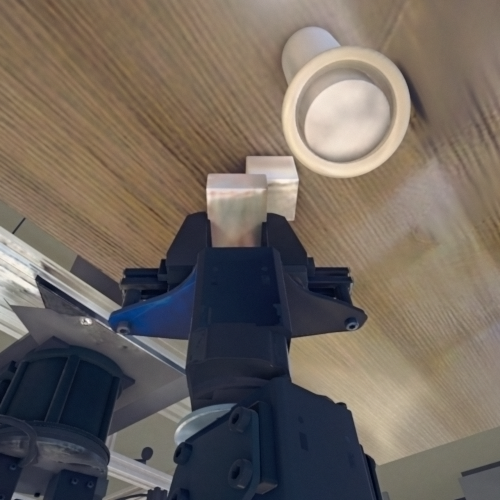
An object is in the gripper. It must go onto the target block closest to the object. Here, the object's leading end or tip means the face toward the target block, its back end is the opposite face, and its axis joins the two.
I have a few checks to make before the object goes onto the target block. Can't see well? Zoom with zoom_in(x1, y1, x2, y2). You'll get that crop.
zoom_in(150, 110, 350, 310)
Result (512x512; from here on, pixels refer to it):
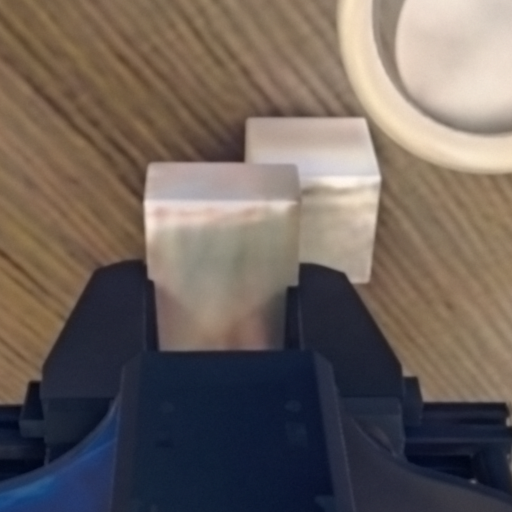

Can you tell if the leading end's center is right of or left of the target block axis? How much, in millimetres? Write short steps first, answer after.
Leading end at (222, 288), target block at (311, 233)
Gap along the axis ≈ 17.9 mm
Pushed straight on, it lands at (222, 242)
Its miss has a component of 90.0 px left
Scale that way ≈ 4.47 px/mm
Offset = 90.0 / 4.47 = 20.1 mm
So: Left, 20.1 mm

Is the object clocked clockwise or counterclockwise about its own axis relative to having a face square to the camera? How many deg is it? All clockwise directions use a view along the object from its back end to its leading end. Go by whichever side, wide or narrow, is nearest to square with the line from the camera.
Clockwise, 1 deg

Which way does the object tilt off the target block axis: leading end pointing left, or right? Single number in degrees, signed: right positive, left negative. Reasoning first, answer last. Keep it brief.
Leading end at (222, 288)
10 mm back along its center line: (223, 316)
If it were straight, that would be at (223, 317)
The difference has a component of 0.2 px left
At about 4.92 px/mm, that's 0.2 / 4.92 = 0.0 mm
Its back end leans asin(0.0 / 10) = 0° that way
So: 0

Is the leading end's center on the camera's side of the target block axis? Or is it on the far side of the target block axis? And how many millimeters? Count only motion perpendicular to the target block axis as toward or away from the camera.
Far side, 0.5 mm

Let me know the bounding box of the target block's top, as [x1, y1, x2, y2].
[246, 176, 381, 285]

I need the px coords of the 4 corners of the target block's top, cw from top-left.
(248, 176), (381, 176), (369, 285), (246, 285)

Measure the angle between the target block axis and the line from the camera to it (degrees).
33 deg

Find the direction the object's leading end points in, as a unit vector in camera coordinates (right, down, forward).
[-0.03, -0.63, 0.78]

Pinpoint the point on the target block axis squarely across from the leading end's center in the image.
(318, 279)
